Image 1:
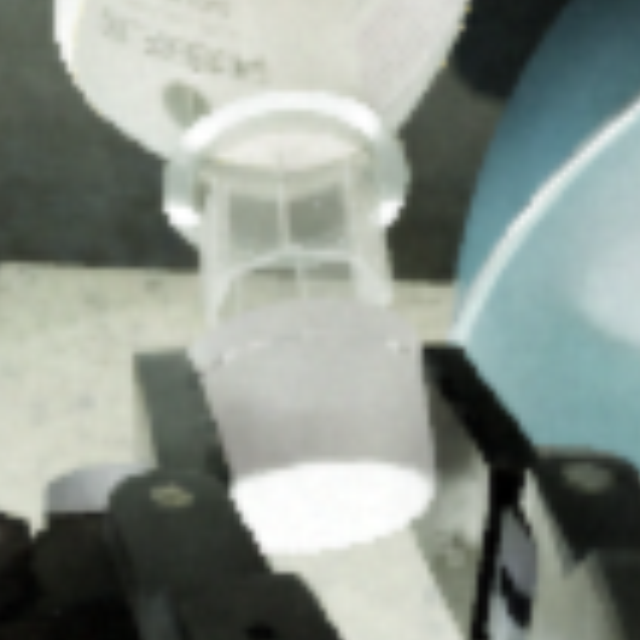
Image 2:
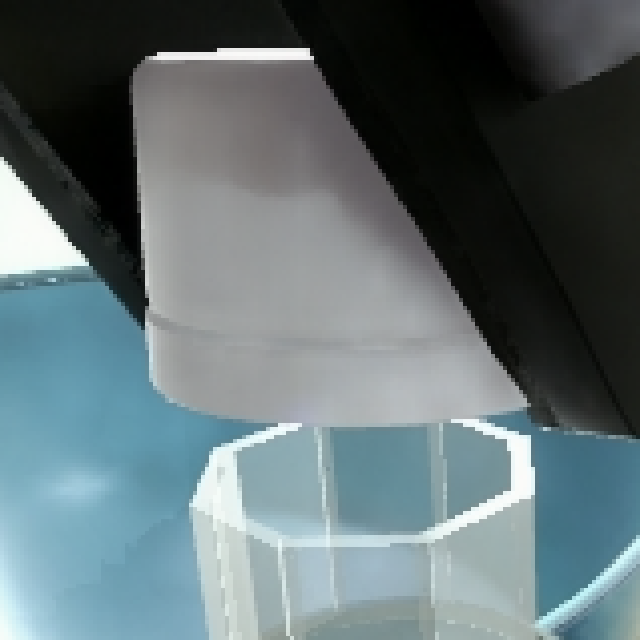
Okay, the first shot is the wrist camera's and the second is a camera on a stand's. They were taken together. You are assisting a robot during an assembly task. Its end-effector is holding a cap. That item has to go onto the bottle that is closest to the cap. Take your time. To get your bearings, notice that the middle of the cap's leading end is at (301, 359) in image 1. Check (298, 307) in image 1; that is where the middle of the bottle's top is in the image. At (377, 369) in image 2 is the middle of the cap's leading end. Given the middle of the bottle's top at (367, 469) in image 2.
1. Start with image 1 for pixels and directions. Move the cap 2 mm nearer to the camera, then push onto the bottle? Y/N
No. Tilt the cap's tail end 6° nearer to the camera, pivoting on its leading end. Then make that move, and slide it straight on.
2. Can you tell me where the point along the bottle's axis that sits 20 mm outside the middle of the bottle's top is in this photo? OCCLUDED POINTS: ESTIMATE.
(310, 445)
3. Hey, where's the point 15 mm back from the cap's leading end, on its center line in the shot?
(314, 471)
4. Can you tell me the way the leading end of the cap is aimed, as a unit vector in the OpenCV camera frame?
[0.00, -0.82, 0.58]
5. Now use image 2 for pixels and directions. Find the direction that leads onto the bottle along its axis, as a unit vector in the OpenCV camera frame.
[0.03, 0.90, 0.44]
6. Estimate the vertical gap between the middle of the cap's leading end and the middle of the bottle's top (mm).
7 mm
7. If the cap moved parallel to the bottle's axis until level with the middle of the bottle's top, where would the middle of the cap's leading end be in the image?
(383, 459)
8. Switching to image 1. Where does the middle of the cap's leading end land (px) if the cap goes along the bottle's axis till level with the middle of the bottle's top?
(297, 317)
